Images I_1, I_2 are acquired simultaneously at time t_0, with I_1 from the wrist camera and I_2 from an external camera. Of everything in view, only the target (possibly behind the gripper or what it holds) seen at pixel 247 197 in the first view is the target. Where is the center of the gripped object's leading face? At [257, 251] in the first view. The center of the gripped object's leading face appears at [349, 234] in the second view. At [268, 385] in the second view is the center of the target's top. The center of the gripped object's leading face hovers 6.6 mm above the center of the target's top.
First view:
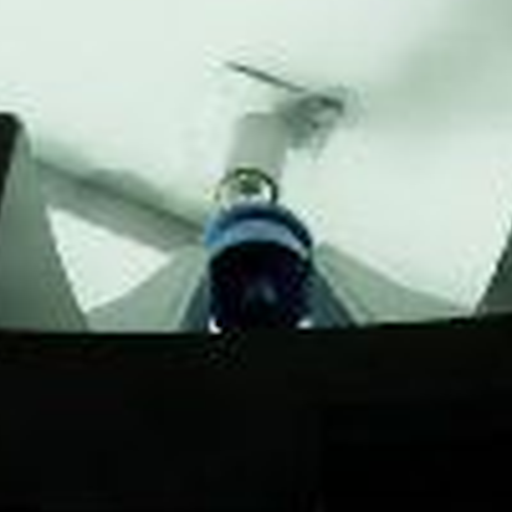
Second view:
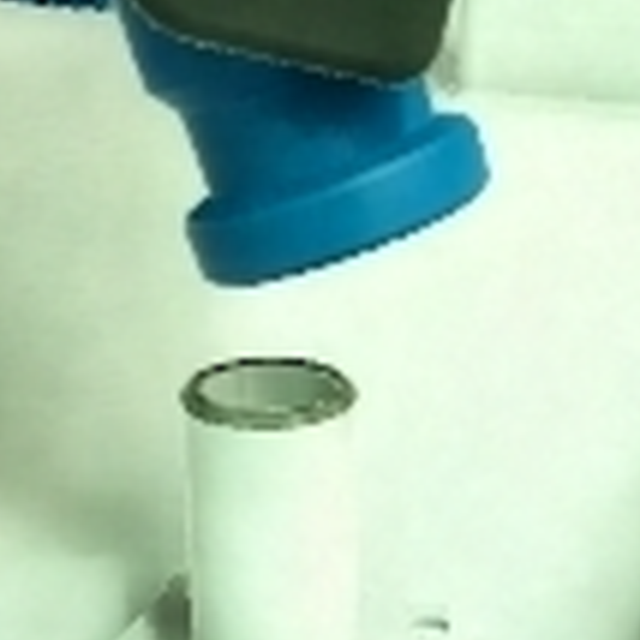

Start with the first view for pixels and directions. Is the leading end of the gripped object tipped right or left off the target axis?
left
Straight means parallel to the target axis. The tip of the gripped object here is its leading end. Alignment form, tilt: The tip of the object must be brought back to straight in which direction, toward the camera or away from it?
The tip must be brought back 19° toward the camera.
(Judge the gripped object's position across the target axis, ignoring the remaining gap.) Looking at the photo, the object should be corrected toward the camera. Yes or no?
Yes
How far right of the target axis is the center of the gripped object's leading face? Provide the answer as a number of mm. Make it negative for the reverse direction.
3
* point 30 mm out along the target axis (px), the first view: [213, 344]
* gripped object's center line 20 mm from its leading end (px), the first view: [259, 307]
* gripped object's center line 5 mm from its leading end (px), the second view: [313, 130]
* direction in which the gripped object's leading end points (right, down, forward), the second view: [0.32, 0.88, 0.36]
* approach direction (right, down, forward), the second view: [0.00, 0.88, 0.47]
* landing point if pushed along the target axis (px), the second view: [349, 368]
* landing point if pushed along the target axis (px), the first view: [263, 222]
